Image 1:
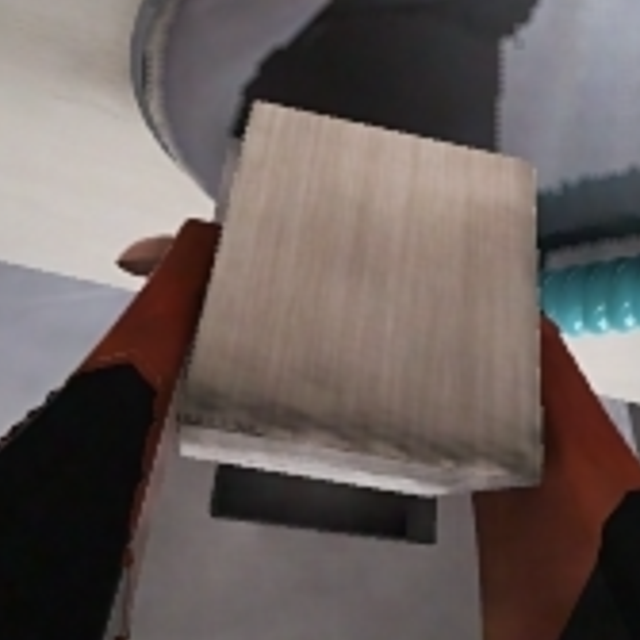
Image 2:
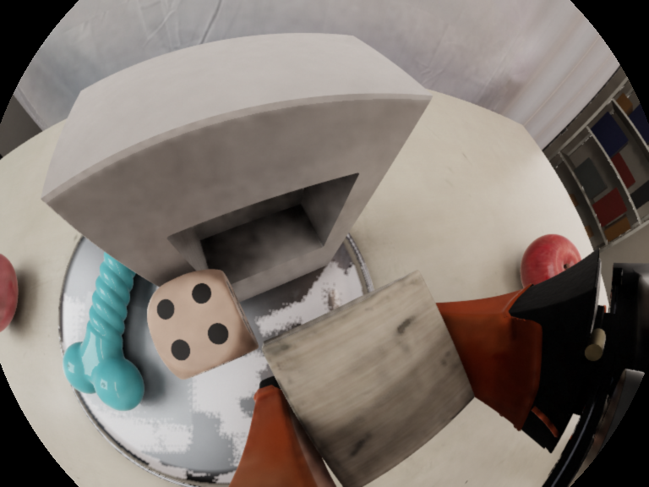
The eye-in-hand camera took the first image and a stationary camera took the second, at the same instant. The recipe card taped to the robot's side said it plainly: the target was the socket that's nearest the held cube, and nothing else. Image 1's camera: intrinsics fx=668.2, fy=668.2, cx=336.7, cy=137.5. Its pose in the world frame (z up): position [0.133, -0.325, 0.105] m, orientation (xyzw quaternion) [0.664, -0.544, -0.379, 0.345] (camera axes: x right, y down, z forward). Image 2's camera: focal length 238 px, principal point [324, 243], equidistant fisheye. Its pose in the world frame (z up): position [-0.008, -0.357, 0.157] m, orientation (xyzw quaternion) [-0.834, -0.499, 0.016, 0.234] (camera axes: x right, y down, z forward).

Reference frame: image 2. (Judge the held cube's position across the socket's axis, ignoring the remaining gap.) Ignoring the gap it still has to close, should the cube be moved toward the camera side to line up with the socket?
Yes
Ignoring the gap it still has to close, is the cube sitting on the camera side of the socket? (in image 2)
No
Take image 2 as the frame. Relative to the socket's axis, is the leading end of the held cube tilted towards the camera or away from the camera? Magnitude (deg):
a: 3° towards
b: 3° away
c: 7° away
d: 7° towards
a
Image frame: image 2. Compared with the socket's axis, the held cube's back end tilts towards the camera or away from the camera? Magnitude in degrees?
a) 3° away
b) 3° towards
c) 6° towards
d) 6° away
a
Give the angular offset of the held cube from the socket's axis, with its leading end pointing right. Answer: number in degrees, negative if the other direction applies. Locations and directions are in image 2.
1
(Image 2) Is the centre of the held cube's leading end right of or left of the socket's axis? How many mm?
right, 6.8 mm
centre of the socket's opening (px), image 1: [337, 406]
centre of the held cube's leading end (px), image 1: [324, 345]
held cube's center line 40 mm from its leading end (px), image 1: [371, 287]
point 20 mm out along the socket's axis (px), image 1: [353, 397]
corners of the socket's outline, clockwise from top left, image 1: [250, 283], [444, 315], [435, 545], [207, 516]
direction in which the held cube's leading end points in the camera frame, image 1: [-0.19, 0.49, 0.85]
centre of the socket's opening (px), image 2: [270, 243]
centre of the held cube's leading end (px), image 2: [327, 314]
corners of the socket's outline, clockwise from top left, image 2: [165, 237], [360, 172], [323, 246], [216, 290]
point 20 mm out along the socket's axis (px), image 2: [296, 299]
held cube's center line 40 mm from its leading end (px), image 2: [375, 409]
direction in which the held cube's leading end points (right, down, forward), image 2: [-0.43, -0.87, 0.24]
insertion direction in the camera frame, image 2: [-0.45, -0.85, 0.28]
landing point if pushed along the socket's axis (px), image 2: [292, 244]
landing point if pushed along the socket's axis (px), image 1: [306, 366]
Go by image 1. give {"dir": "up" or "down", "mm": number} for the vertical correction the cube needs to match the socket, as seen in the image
{"dir": "down", "mm": 9.0}
